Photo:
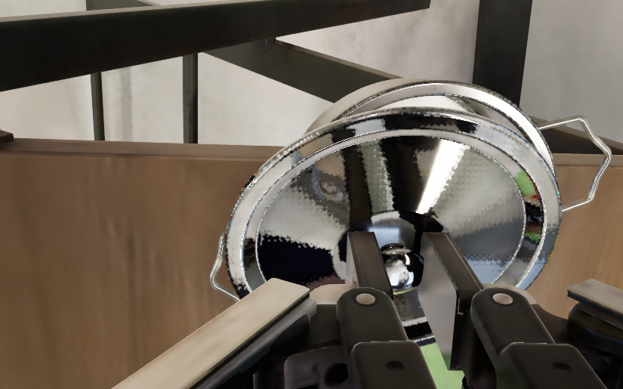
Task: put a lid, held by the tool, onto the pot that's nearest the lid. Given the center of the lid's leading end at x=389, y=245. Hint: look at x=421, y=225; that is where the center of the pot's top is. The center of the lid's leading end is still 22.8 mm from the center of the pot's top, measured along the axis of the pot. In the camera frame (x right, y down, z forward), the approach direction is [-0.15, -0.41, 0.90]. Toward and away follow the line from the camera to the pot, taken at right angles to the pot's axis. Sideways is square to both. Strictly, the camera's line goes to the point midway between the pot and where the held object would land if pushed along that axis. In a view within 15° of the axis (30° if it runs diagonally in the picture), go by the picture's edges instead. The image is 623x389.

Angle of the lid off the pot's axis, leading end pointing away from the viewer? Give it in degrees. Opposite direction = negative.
-11
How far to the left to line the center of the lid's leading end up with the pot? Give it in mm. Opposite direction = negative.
-11.8
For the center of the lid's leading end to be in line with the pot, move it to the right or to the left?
right
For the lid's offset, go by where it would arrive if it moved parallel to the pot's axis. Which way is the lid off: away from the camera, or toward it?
toward
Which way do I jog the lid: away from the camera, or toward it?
away
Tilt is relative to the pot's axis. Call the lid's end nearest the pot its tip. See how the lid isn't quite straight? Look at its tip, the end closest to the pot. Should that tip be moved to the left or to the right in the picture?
Left
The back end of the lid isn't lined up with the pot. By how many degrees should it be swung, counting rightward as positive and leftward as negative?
+14°
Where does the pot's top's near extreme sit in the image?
x=344, y=111
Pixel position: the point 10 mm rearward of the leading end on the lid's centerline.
x=395, y=270
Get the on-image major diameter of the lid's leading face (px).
288 px
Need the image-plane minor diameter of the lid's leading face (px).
200 px
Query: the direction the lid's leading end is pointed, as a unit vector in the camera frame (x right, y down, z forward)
[-0.05, -0.65, 0.76]
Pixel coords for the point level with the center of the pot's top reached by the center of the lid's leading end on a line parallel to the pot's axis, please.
x=369, y=213
